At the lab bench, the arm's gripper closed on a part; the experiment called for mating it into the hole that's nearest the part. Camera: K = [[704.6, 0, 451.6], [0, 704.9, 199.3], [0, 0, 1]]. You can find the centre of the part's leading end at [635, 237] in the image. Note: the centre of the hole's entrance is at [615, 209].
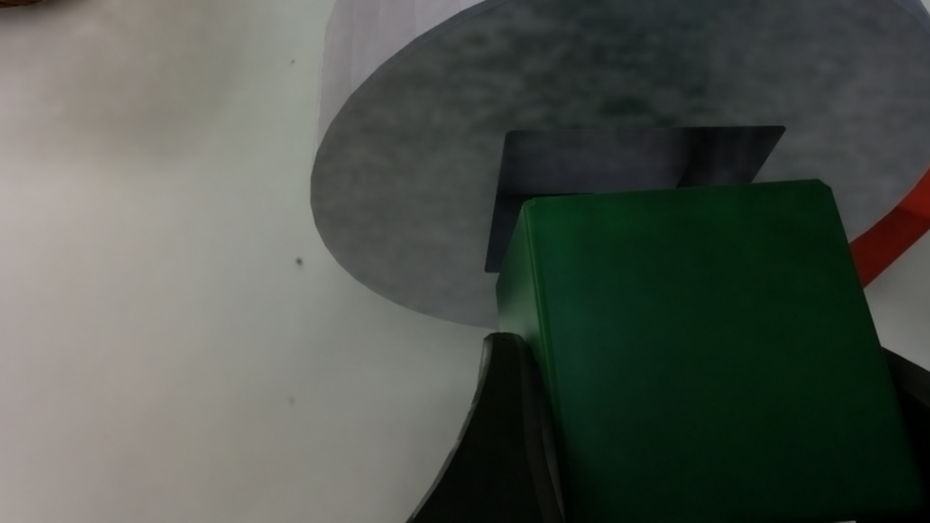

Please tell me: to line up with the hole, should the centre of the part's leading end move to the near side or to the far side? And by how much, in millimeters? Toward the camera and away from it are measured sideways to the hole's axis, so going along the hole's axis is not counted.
Far side, 10.1 mm
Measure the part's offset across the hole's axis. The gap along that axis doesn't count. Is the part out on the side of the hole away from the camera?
No
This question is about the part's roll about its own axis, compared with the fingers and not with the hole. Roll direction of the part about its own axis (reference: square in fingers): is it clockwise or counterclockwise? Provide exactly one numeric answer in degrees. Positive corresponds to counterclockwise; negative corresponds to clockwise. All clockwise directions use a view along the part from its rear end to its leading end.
1
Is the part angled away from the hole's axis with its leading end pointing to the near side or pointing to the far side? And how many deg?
Near side, 12°
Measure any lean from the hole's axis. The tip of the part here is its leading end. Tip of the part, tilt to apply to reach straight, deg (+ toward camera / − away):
-12°
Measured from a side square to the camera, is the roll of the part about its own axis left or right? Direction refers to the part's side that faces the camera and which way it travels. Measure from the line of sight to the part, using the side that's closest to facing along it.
Right
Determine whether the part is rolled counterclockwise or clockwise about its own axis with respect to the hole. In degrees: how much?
Counterclockwise, 1°
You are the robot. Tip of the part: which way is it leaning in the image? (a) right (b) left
a
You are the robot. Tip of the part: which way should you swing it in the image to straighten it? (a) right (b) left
b
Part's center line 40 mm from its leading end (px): [679, 463]
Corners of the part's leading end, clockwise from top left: [522, 195], [831, 174], [712, 267], [493, 283]
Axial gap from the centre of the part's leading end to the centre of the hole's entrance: 13.5 mm
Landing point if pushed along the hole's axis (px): [621, 180]
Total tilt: 12°
